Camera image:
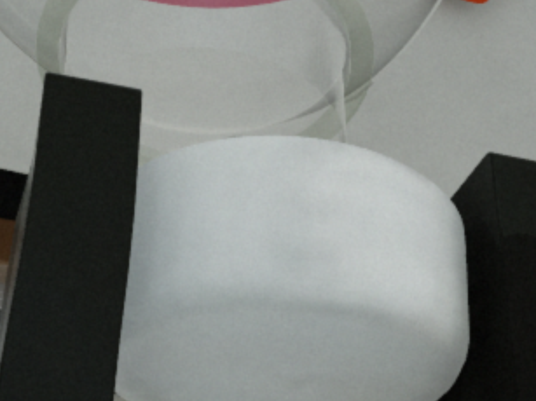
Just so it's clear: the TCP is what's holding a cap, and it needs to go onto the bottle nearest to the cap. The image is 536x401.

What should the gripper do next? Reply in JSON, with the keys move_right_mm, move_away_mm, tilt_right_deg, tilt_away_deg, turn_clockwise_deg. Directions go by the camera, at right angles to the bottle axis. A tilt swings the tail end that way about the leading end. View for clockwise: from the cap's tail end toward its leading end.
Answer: {"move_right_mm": -6.0, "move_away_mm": -5.5, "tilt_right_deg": 1, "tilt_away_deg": -8, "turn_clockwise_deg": 0}
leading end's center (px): (276, 238)
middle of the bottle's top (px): (199, 157)
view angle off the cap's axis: 60°
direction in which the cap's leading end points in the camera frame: [0.06, -0.84, 0.54]
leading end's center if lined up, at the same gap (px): (198, 190)
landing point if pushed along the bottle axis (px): (276, 204)
